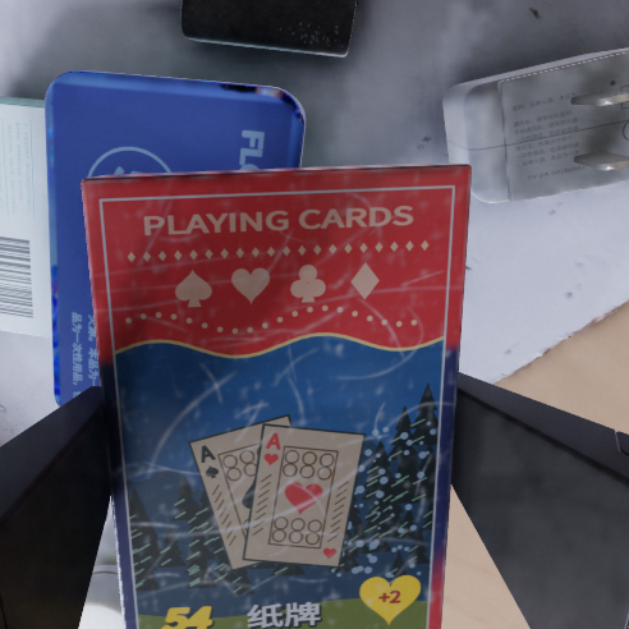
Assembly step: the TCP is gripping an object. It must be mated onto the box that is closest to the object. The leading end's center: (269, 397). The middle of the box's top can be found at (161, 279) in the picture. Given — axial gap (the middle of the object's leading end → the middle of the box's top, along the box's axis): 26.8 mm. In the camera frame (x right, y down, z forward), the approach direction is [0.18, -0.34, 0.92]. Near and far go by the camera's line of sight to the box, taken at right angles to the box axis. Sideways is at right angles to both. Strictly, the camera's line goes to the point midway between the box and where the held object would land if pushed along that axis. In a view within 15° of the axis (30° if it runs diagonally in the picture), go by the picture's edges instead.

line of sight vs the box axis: 24.4 deg
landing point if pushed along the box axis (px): (281, 342)
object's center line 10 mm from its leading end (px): (275, 419)
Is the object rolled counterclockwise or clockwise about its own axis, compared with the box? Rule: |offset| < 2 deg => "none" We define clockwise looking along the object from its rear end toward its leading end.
counterclockwise
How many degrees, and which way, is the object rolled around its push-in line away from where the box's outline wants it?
7.0° counterclockwise.
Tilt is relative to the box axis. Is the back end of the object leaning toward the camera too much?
Yes
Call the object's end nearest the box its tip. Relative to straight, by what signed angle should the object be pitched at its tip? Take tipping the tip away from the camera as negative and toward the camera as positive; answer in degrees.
+10.9°
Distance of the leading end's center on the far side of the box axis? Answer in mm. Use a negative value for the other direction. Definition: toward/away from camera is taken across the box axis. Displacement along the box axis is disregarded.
0.2
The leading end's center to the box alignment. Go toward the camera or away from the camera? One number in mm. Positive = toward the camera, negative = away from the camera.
0.2
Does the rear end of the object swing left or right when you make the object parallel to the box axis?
left
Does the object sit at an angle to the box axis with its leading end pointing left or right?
left
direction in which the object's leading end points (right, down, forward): [-0.04, -0.25, 0.97]
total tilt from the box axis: 13.8 deg
